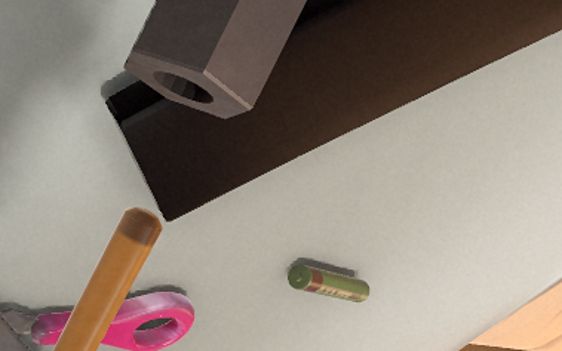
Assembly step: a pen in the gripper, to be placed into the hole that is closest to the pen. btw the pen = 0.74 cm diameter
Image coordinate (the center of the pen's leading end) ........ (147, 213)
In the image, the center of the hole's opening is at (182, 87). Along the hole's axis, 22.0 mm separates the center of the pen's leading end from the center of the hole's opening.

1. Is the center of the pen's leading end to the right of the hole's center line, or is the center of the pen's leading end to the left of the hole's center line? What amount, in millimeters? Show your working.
Leading end at (147, 213), hole at (182, 87)
Gap along the axis ≈ 22.0 mm
Pushed straight in, it lands at (203, 100)
Its miss has a component of 24.1 px to the right
Scale that way ≈ 5.81 px/mm
Offset = 24.1 / 5.81 = 4.1 mm
Answer: 4.1 mm right
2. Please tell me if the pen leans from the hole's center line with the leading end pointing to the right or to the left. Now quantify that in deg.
1 degree right
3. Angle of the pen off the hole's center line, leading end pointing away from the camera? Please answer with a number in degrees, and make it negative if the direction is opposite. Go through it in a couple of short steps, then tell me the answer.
If it were straight, the pen would be seen about 89° from end-on
It's seen about 104° from end-on
Its tail end leans 104 - 89 = 15° further from the camera, so its leading end points nearer to the camera
Answer: -15
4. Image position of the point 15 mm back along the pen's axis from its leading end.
(110, 282)
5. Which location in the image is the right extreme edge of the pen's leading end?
(166, 222)
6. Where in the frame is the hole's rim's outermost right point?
(213, 101)
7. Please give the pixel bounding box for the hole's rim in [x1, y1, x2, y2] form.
[152, 71, 213, 103]
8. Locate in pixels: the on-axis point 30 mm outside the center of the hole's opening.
(105, 243)
